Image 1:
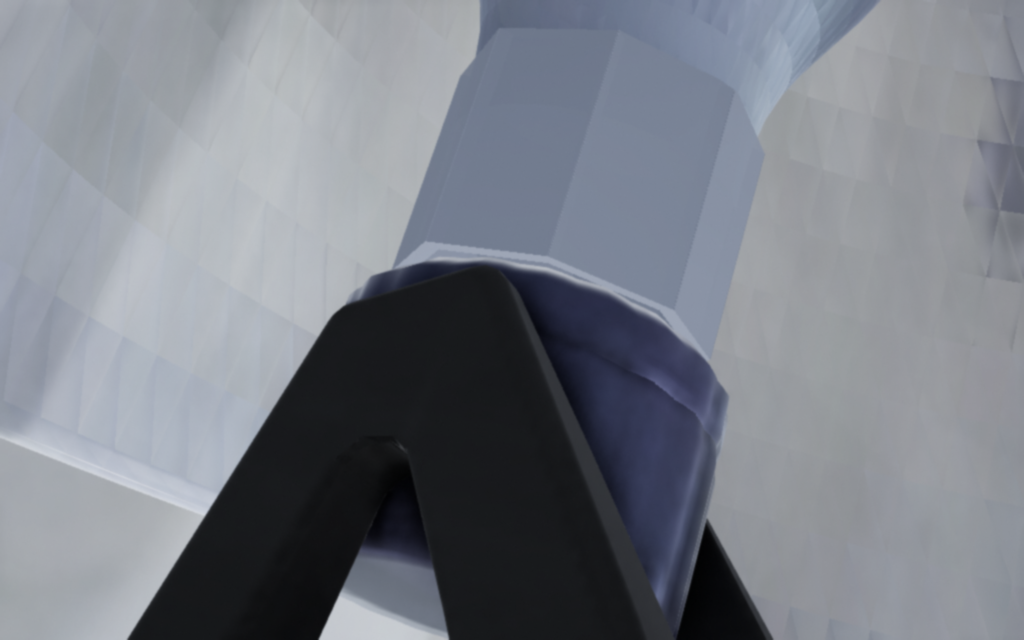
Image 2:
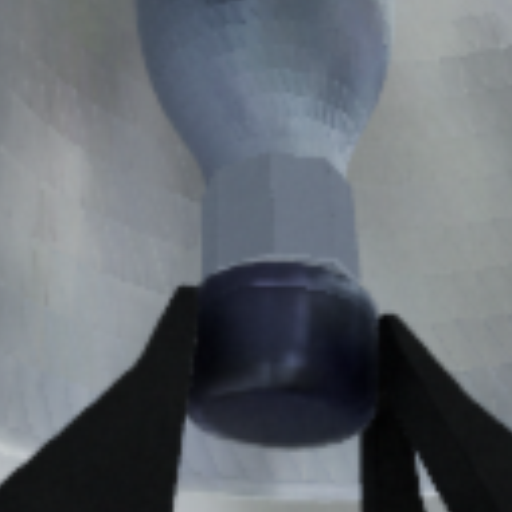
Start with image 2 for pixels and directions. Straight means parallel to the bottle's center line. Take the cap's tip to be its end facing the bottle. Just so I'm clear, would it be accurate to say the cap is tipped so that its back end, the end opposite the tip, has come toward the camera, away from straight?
Yes

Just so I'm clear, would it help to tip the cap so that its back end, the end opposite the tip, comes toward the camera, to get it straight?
No

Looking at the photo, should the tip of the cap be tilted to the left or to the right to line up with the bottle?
To the left.
